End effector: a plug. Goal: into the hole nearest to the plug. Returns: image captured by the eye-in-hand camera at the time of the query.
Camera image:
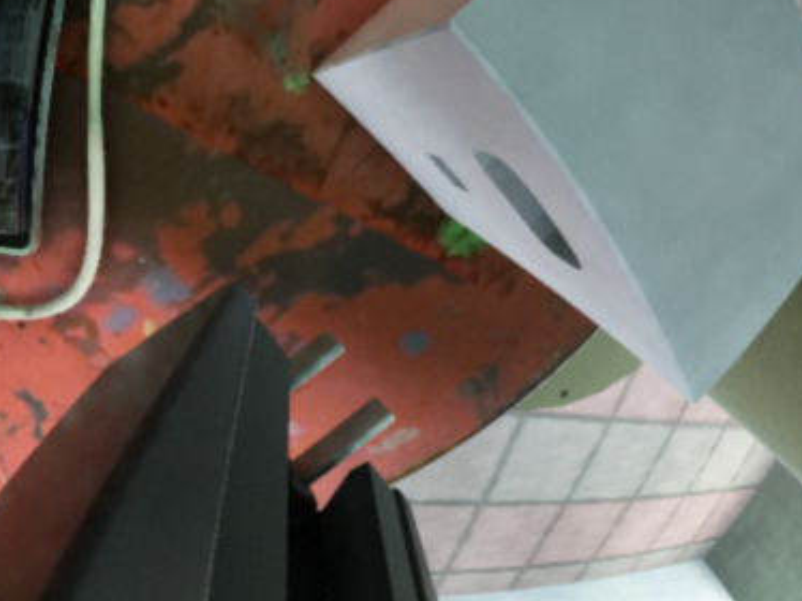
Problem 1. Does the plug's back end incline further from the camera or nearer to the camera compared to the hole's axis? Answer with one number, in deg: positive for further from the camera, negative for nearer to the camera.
-18
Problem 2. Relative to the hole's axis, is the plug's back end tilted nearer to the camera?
yes
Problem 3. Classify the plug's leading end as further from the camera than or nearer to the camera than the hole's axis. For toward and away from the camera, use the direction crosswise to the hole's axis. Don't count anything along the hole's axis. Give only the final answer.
nearer
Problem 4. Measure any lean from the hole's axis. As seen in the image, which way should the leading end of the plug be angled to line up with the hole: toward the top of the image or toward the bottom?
top
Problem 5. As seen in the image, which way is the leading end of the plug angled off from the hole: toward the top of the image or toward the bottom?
bottom
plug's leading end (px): x=361, y=374
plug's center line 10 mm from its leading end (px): x=304, y=419
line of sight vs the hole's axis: 78 deg
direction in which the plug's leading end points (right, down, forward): [0.79, -0.61, 0.06]
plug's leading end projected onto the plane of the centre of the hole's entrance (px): x=537, y=206
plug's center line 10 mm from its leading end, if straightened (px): x=311, y=420
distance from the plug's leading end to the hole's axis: 5.9 mm
